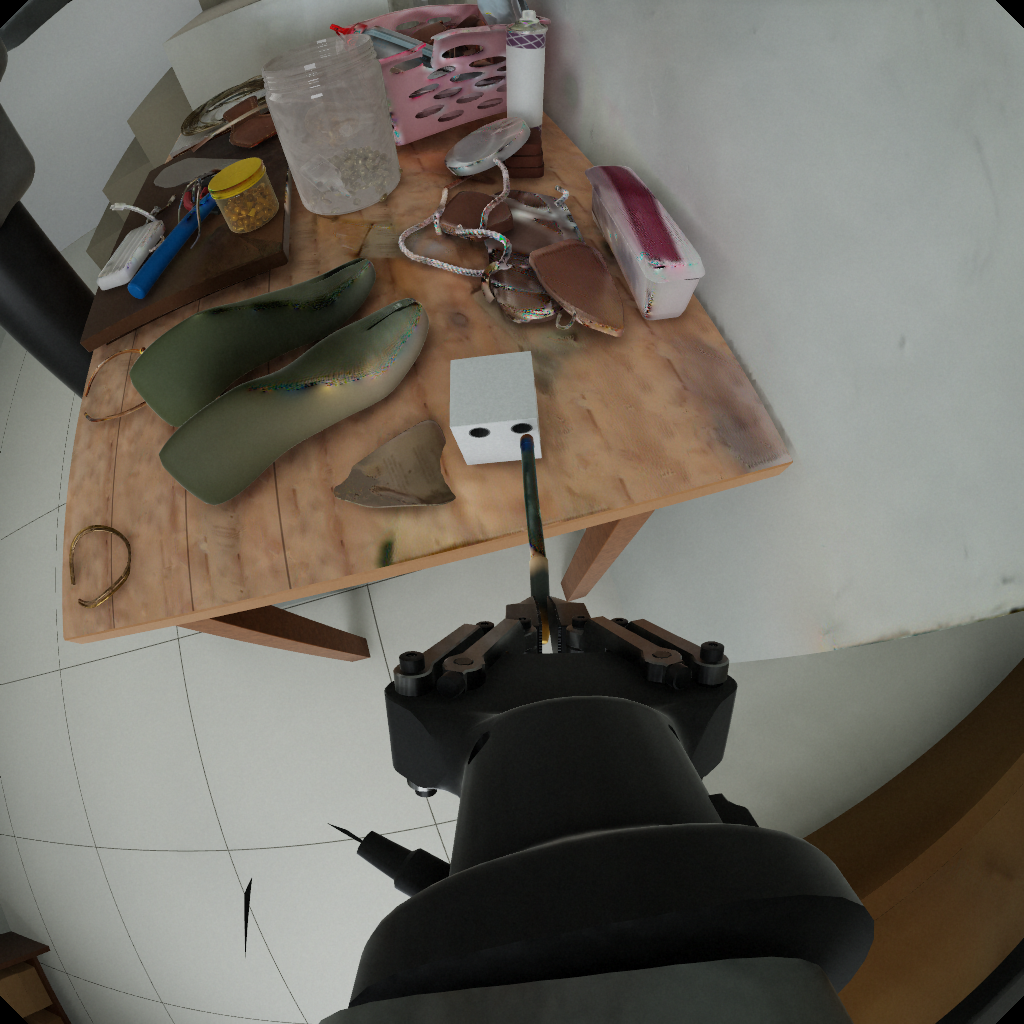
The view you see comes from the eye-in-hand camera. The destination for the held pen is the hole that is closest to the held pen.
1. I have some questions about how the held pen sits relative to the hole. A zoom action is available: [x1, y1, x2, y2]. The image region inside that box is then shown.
[470, 390, 570, 490]
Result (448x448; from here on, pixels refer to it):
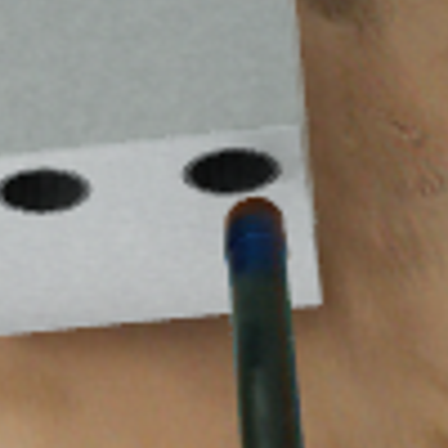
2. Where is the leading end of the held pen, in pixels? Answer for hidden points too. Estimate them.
(253, 211)
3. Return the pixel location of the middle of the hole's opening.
(231, 172)
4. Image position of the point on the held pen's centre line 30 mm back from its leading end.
(266, 369)
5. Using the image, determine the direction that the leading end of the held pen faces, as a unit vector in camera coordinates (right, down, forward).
[-0.04, -0.79, 0.62]
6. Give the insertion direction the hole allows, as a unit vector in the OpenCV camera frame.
[-0.05, -0.94, 0.34]
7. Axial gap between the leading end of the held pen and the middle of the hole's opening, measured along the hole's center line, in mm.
8 mm
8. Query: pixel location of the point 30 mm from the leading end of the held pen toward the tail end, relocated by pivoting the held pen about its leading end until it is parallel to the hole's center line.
(267, 408)
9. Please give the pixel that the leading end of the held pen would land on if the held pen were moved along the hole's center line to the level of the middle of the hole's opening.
(250, 164)
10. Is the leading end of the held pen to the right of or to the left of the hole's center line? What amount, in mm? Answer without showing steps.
right, 3 mm
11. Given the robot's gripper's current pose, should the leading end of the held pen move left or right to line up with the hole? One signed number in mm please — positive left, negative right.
3
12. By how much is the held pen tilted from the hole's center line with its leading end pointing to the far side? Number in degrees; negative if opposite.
18
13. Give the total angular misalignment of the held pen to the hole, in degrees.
18°
